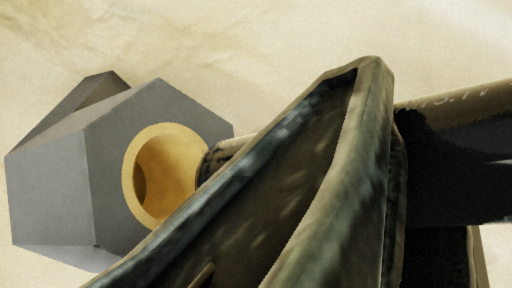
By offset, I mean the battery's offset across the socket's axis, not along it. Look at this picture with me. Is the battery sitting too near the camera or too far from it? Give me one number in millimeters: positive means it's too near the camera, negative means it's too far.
-2.4 mm
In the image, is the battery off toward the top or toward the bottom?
Bottom
